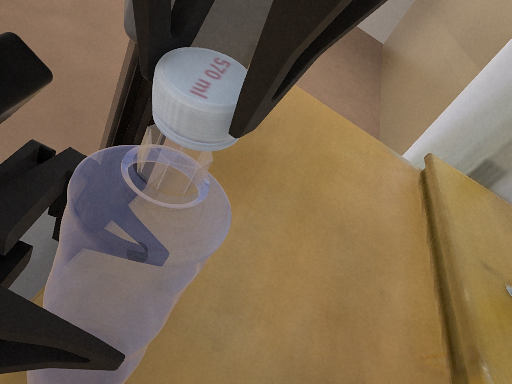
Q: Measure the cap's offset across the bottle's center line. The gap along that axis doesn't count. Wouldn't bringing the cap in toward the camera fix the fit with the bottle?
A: No
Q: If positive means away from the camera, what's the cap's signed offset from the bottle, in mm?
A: -4.3 mm
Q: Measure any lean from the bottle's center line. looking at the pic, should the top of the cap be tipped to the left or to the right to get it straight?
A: right
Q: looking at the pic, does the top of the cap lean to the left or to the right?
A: left
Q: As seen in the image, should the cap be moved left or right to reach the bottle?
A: Left
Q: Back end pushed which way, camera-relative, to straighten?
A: Away from the camera.
